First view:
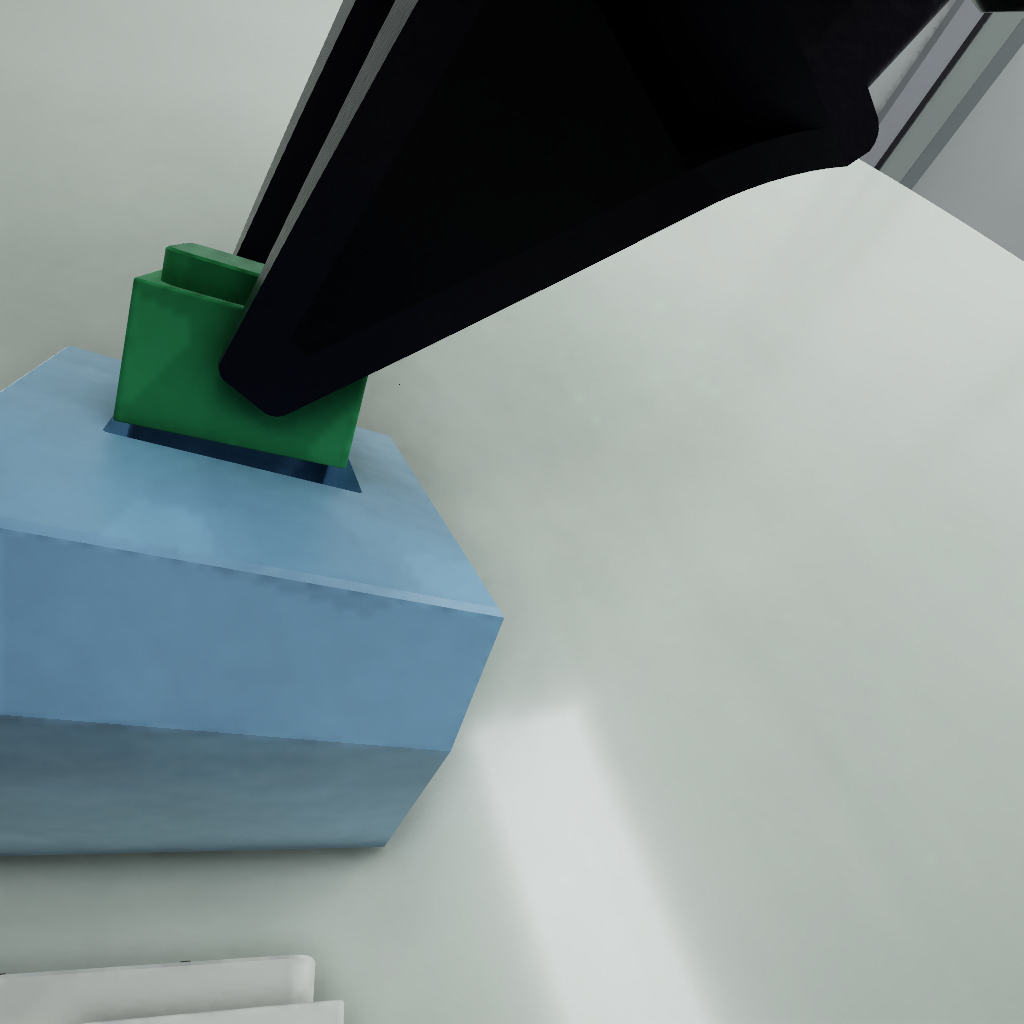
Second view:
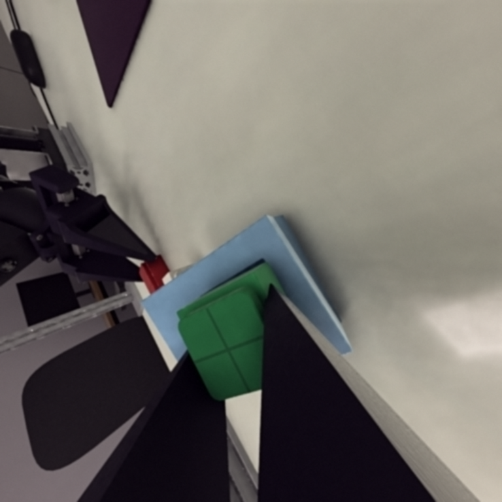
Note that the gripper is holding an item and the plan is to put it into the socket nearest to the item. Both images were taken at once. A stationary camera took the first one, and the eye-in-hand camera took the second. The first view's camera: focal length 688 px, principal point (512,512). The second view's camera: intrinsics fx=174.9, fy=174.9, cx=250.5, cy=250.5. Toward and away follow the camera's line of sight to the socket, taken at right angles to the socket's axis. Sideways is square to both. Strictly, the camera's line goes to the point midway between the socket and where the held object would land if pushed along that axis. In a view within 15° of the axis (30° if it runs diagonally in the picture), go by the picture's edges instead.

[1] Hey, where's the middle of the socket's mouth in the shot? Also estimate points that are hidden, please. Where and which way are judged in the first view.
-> (243,431)

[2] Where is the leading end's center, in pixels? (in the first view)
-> (243,419)

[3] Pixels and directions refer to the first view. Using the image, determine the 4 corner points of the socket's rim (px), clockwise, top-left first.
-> (140,377), (338,432), (362,493), (101,431)

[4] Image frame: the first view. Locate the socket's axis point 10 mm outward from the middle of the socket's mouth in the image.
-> (259,372)

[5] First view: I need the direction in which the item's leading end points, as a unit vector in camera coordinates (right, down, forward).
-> [-0.30, 0.91, 0.28]

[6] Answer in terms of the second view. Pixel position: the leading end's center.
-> (252,312)

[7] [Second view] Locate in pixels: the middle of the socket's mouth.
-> (250,313)

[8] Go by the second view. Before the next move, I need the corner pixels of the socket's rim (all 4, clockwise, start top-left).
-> (198,296), (262,257), (310,333), (240,362)

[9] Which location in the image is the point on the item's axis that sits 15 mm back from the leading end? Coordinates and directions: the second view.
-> (239,332)

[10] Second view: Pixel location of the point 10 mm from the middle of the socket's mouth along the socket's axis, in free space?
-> (243,326)

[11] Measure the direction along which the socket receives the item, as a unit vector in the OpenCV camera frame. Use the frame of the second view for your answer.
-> [0.25, -0.14, 0.96]

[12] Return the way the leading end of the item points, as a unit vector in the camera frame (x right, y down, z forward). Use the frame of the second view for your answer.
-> [0.29, -0.10, 0.95]

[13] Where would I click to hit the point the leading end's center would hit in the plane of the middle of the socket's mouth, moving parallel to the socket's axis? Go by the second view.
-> (253,310)

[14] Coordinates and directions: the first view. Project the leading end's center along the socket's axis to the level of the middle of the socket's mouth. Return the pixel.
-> (241,428)

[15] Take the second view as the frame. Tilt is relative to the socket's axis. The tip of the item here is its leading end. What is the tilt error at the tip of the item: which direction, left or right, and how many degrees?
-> Right, 3°

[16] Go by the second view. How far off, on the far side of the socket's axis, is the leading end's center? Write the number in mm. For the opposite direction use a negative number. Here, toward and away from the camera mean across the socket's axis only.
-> -2

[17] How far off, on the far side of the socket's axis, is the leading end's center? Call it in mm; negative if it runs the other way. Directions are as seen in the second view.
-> -2

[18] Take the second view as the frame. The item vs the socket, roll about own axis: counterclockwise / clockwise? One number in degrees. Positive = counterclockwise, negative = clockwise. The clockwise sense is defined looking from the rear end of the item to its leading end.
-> -3

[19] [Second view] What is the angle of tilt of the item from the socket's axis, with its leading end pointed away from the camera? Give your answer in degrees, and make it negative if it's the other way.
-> 1
